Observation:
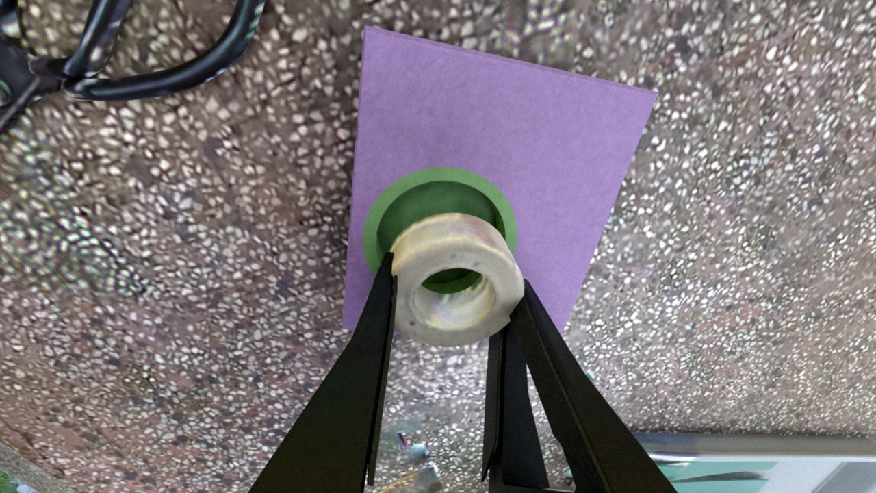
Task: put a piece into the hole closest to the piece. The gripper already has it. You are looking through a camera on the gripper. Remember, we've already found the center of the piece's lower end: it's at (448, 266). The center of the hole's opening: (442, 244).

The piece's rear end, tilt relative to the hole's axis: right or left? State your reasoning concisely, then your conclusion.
Leading end at (448, 266)
10 mm back along its center line: (452, 284)
If it were straight, that would be at (453, 281)
The difference has a component of 2.2 px left
At about 3.15 px/mm, that's 2.2 / 3.15 = 0.7 mm
Its rear end leans asin(0.7 / 10) = 4° that way, so its leading end points right
=> left

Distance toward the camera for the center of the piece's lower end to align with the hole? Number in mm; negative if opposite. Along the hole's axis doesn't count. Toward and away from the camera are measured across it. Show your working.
Leading end at (448, 266), hole at (442, 244)
Gap along the axis ≈ 3.1 mm
Pushed straight in, it lands at (447, 262)
Its miss has a component of 18.5 px away from the camera
Scale that way ≈ 2.56 px/mm
Offset = 18.5 / 2.56 = 7.2 mm
=> 7.2

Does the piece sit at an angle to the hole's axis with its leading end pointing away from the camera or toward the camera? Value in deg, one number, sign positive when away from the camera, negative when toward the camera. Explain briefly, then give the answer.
Leading end at (448, 266)
10 mm back along its center line: (452, 284)
If it were straight, that would be at (453, 281)
The difference has a component of 3.1 px away from the camera
At about 2.68 px/mm, that's 3.1 / 2.68 = 1.2 mm
Its rear end leans asin(1.2 / 10) = 7° that way, so its leading end points toward the camera
=> -7

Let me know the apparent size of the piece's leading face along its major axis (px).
122 px

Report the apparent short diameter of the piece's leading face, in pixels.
98 px

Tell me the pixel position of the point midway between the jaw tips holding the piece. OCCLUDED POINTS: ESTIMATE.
(451, 278)

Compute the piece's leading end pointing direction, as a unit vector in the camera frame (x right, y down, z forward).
[-0.09, -0.53, 0.84]
